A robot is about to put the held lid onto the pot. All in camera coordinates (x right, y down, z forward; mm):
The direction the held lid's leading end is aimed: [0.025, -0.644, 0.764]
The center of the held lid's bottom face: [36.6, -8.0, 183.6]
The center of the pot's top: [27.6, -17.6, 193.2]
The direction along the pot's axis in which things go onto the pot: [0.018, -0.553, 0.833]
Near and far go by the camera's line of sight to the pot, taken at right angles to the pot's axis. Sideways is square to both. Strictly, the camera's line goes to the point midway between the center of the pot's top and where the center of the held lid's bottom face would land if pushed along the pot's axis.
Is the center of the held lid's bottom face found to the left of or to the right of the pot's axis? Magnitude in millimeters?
Right, 8.0 mm
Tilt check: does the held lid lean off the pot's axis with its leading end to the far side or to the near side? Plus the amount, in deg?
Near side, 6°
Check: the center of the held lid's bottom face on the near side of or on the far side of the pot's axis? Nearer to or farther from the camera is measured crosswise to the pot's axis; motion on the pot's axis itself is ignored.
Far side
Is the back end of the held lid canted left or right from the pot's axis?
Left
